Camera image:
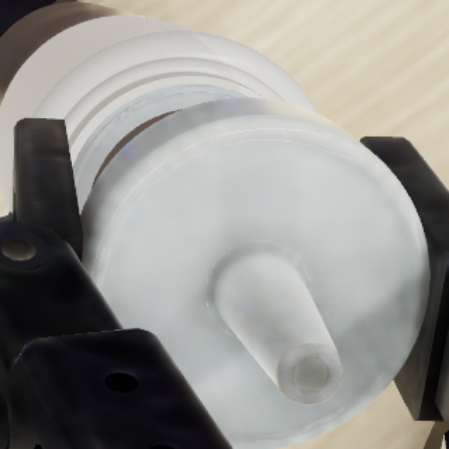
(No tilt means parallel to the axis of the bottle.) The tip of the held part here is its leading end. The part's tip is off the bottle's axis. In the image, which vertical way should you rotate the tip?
Down
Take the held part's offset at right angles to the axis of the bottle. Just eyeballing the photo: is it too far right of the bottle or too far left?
It's too far right.
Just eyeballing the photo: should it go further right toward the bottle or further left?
It should go further left.
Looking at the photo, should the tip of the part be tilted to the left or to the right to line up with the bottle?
To the left.
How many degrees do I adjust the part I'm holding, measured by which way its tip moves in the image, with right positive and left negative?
-2.2°
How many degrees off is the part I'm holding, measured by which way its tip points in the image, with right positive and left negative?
2.2°
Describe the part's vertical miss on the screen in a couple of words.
Too far down
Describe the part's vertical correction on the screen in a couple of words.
Move it up
